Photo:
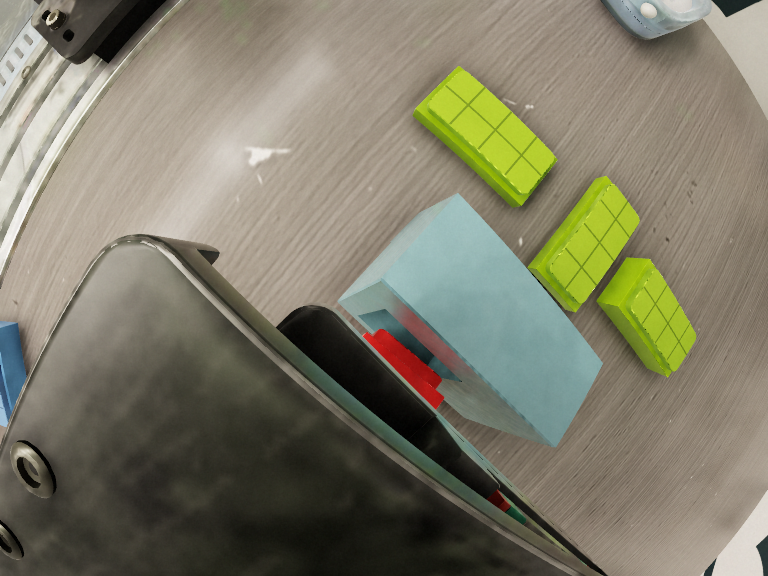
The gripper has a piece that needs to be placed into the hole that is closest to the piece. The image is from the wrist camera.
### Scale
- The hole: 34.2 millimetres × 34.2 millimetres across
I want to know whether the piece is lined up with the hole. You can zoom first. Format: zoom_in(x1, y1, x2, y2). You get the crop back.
zoom_in(310, 240, 530, 460)
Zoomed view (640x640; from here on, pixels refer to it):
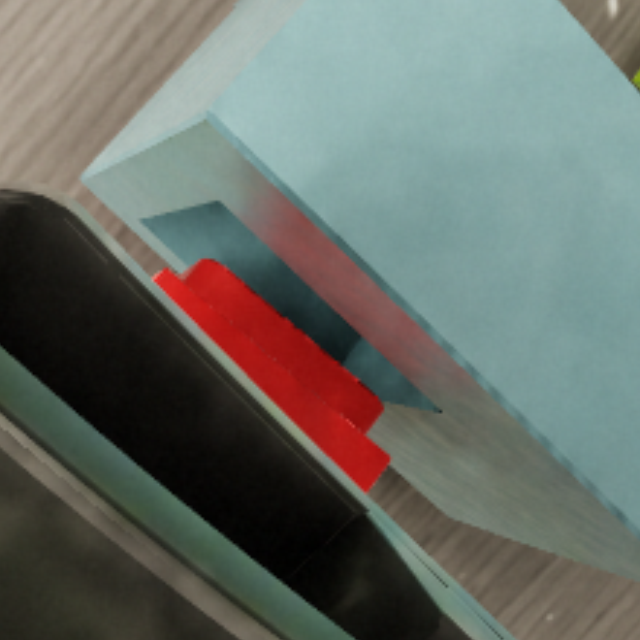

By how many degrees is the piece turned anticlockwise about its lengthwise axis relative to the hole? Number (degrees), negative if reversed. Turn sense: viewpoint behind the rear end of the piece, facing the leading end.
+9

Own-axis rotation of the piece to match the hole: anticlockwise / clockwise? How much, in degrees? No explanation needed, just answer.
9° clockwise

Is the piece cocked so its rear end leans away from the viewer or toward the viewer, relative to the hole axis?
Toward

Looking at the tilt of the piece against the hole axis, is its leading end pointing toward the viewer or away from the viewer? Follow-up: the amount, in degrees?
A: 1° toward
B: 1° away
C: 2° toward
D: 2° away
D

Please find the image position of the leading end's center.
(272, 340)

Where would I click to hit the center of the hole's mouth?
(277, 309)

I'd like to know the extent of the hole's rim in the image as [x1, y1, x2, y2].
[138, 200, 444, 413]

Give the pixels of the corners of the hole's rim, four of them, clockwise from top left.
(138, 219), (218, 200), (444, 413), (320, 388)

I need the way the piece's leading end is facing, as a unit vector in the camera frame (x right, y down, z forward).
[0.62, -0.71, 0.33]

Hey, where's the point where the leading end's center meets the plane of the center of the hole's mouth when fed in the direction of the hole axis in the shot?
(287, 322)
